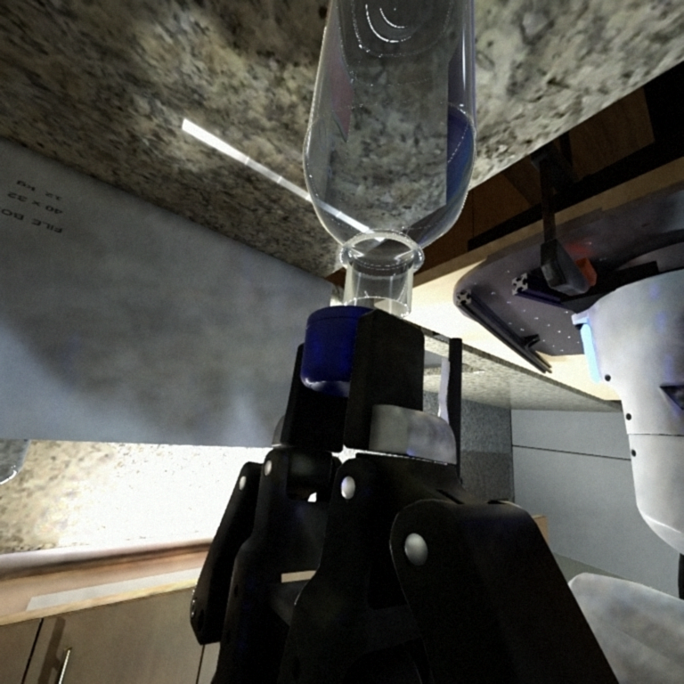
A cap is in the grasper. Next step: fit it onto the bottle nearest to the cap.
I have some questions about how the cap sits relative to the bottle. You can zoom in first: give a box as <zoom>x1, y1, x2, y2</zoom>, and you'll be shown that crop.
<zoom>250, 240, 440, 430</zoom>
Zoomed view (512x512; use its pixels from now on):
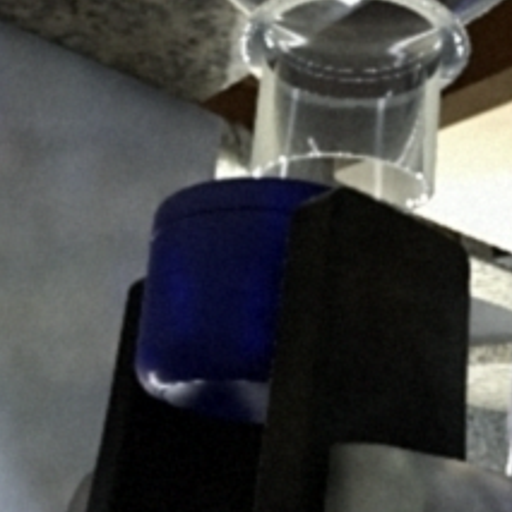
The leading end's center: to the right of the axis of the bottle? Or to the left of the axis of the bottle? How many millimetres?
left, 8.3 mm
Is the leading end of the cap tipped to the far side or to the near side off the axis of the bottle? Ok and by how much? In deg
far side, 6 degrees
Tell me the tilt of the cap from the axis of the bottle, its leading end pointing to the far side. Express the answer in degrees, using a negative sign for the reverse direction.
6
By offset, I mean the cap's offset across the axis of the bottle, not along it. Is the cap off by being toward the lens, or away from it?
Toward the lens, 6.3 mm.
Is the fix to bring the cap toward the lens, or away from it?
Away from the lens, 6.3 mm.
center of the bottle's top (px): (340, 188)
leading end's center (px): (273, 232)
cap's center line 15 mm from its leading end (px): (264, 344)
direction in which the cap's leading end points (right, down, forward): [0.09, -0.93, 0.36]
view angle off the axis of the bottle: 68 degrees
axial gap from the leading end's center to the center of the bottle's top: 9.2 mm
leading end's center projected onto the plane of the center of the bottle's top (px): (280, 165)
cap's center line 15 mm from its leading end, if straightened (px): (261, 347)
